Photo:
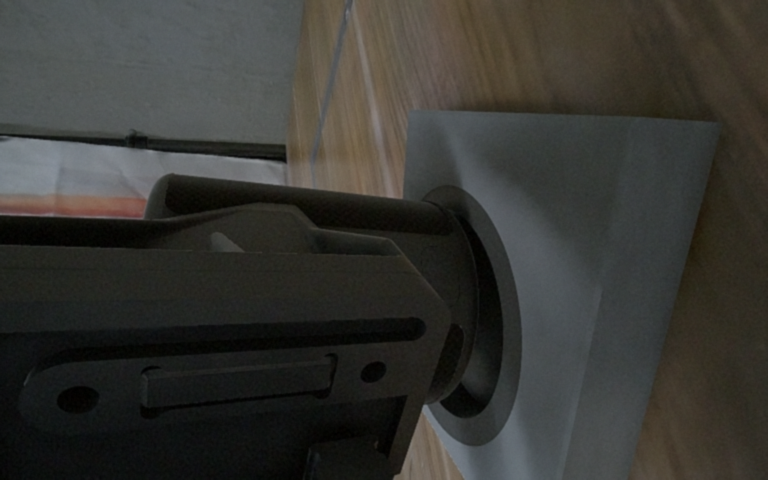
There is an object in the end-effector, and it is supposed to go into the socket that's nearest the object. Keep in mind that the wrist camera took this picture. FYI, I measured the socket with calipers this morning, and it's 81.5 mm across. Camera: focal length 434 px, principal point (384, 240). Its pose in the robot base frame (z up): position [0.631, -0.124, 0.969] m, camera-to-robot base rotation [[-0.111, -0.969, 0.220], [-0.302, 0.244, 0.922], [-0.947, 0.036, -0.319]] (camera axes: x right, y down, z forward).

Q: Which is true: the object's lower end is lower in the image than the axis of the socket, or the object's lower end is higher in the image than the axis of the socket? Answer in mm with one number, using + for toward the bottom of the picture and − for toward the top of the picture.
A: -5
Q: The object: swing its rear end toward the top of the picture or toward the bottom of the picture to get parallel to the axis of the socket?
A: Down
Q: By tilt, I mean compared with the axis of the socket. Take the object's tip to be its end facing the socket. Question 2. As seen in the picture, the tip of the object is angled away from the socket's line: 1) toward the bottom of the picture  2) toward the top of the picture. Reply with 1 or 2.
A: 1
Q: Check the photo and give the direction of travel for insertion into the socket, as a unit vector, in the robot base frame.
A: [0.00, 0.00, -1.00]
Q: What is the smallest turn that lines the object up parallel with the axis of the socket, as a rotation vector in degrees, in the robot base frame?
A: [-5, -5, 0]
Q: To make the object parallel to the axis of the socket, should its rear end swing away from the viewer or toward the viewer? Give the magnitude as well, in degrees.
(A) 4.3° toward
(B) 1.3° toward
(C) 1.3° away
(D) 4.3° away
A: D
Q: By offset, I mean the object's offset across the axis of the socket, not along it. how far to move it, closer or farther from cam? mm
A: closer, 5 mm
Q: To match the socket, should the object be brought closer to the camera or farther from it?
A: Closer
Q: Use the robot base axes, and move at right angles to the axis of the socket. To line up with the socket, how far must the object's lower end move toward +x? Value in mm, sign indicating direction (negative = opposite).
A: -5
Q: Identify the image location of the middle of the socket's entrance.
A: (444, 310)
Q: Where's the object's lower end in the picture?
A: (427, 299)
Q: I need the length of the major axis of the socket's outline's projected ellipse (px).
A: 210
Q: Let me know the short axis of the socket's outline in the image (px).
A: 93
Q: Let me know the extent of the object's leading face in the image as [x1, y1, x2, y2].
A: [390, 205, 482, 400]
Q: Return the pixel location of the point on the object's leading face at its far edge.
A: (390, 303)
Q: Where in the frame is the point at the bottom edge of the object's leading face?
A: (429, 398)
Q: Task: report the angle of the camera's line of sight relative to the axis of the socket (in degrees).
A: 64.2
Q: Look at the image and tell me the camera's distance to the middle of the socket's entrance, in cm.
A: 17.9 cm
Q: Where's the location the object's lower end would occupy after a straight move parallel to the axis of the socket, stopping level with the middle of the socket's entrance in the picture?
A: (437, 298)
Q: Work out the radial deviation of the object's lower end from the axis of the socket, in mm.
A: 7
